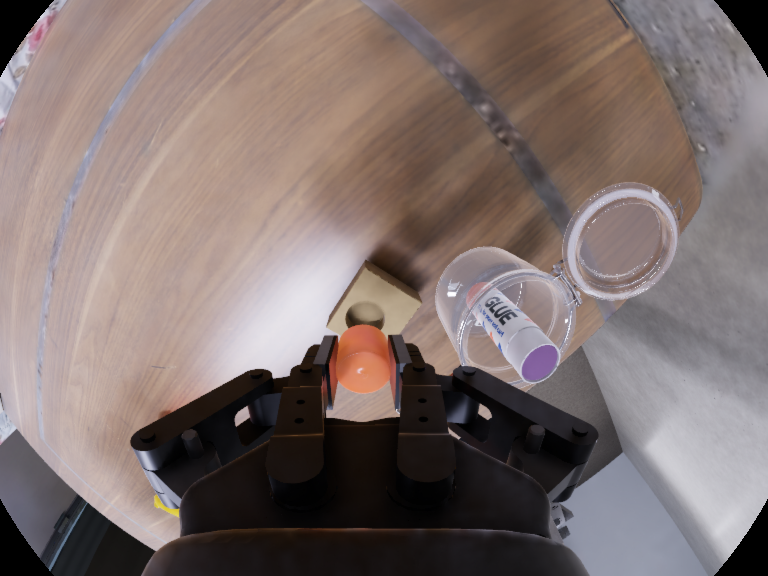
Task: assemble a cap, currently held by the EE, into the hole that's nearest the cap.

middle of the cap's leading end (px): (363, 346)
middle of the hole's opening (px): (365, 319)
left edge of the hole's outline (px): (345, 318)
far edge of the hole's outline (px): (364, 336)
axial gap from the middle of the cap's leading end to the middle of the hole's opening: 51.5 mm
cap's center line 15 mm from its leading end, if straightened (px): (362, 361)
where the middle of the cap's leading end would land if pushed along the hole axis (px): (364, 309)
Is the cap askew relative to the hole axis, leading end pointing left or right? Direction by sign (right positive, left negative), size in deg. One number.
-1
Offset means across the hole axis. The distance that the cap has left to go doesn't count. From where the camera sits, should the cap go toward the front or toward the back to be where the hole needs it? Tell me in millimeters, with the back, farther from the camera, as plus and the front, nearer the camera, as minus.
+8.0 mm
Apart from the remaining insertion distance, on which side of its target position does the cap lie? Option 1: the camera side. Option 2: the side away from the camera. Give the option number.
1
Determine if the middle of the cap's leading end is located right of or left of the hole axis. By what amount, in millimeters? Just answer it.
0.6 mm left
